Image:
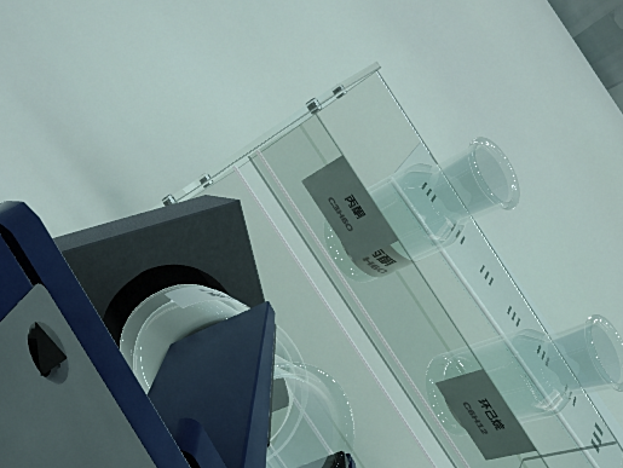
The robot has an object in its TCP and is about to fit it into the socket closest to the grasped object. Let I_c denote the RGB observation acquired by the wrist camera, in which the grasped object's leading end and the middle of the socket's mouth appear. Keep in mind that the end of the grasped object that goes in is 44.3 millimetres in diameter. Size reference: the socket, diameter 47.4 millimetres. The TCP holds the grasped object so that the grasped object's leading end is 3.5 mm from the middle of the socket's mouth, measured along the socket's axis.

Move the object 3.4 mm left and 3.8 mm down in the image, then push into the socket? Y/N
No. That move goes the wrong way. Shift the object 3.4 mm left and 3.8 mm up in the image. Then slide it straight in.

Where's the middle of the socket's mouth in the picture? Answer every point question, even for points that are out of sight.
[171, 334]

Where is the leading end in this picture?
[183, 347]

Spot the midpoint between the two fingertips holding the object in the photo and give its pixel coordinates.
[264, 407]

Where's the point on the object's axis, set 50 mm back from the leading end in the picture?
[228, 391]

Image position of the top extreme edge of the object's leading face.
[183, 282]

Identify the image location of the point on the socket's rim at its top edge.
[170, 264]

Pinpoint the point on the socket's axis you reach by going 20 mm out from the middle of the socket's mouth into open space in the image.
[185, 348]

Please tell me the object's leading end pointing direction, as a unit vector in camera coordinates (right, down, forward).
[-0.32, -0.09, 0.94]

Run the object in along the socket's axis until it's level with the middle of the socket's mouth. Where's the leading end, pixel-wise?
[181, 344]

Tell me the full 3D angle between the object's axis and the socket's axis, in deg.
0°
